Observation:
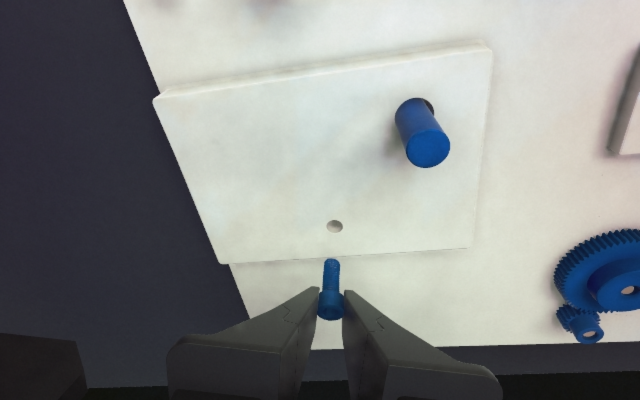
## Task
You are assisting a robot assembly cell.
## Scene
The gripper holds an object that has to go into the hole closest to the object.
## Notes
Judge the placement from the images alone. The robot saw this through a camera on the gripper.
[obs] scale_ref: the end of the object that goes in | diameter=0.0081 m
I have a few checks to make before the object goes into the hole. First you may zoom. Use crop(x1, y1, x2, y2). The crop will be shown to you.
crop(270, 180, 420, 330)
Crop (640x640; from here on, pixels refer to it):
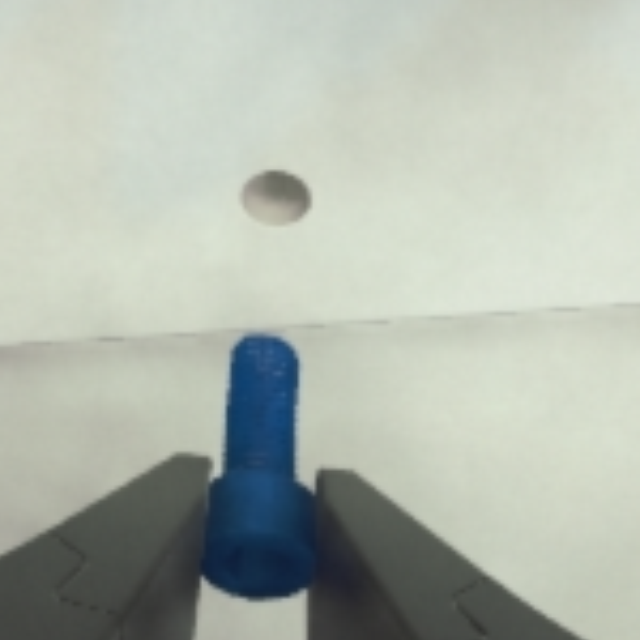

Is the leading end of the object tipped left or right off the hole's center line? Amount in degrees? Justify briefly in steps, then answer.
Leading end at (265, 356)
20 mm back along its center line: (260, 502)
If it were straight, that would be at (257, 490)
The difference has a component of 3.7 px right
At about 9.5 px/mm, that's 3.7 / 9.5 = 0.4 mm
Its back end leans asin(0.4 / 20) = 1° that way, so its leading end points left
Answer: 1° left

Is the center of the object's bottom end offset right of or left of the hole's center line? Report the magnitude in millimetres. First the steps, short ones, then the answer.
Leading end at (265, 356), hole at (275, 199)
Gap along the axis ≈ 27.6 mm
Pushed straight in, it lands at (274, 210)
Its miss has a component of 0.5 px left
Scale that way ≈ 7.58 px/mm
Offset = 0.5 / 7.58 = 0.1 mm
Answer: 0.1 mm left

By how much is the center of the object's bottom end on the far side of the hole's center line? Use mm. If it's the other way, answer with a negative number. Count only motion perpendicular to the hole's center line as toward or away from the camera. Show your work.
Leading end at (265, 356), hole at (275, 199)
Gap along the axis ≈ 27.6 mm
Pushed straight in, it lands at (274, 210)
Its miss has a component of 10.6 px farther from the camera
Scale that way ≈ 6.0 px/mm
Offset = 10.6 / 6.0 = 1.8 mm
Answer: 1.8

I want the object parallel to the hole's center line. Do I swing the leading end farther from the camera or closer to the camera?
Farther
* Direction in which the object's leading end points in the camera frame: [0.06, -0.63, 0.78]
